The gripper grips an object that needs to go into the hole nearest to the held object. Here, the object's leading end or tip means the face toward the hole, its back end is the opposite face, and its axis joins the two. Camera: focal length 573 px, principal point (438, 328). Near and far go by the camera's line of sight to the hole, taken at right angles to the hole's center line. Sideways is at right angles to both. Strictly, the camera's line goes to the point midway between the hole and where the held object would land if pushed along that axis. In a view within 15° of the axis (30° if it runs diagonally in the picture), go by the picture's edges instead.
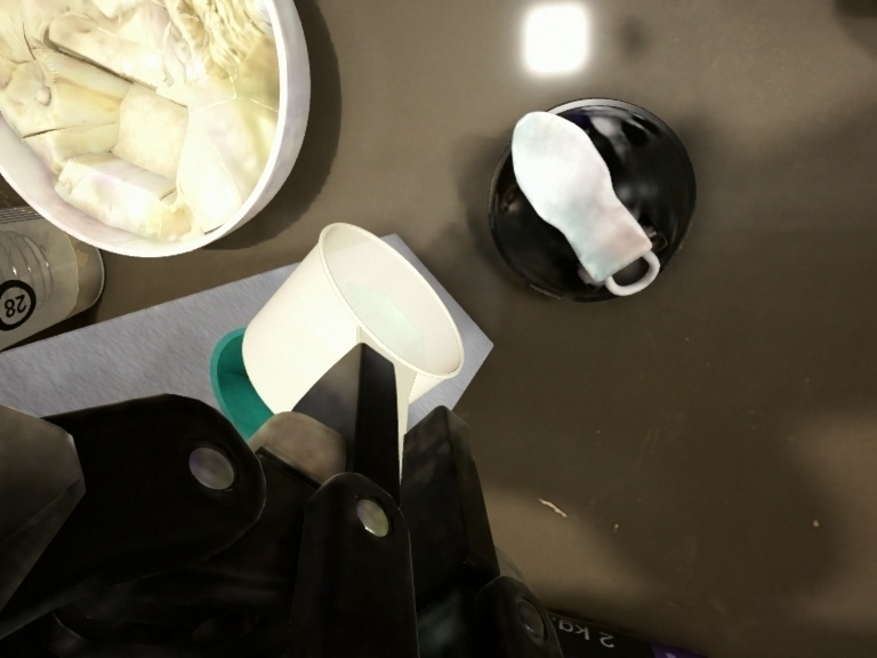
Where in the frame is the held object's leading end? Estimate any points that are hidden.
(308, 379)
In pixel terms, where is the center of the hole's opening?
(291, 396)
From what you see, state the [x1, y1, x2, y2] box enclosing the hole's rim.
[217, 332, 355, 468]
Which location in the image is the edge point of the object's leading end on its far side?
(337, 352)
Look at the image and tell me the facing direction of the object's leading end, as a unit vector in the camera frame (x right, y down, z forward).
[-0.71, 0.60, 0.37]
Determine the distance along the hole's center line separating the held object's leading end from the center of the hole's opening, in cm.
0.97
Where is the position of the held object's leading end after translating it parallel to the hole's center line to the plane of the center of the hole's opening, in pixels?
(287, 398)
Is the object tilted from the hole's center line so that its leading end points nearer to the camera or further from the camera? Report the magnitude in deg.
0.8° nearer
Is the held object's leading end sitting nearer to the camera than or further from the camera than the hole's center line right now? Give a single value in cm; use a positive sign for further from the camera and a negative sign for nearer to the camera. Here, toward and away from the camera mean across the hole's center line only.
-0.19
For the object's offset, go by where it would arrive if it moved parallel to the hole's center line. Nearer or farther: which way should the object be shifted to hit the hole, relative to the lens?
Farther
